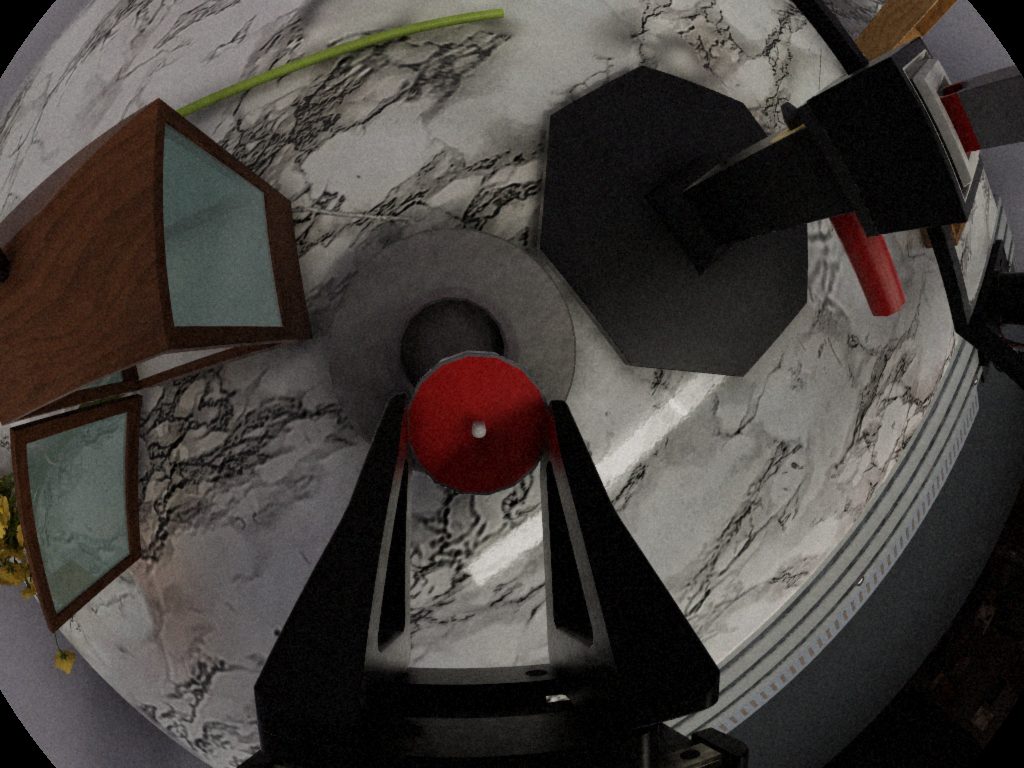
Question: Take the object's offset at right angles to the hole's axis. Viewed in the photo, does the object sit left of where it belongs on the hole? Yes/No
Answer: No

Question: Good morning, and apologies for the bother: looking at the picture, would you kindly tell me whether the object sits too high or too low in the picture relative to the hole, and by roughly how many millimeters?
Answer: Too low, by 16.9 mm

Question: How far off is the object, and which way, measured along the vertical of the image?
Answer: 16.9 mm toward the bottom

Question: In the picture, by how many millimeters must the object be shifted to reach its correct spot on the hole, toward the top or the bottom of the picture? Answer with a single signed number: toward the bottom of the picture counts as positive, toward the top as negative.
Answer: -16.9 mm
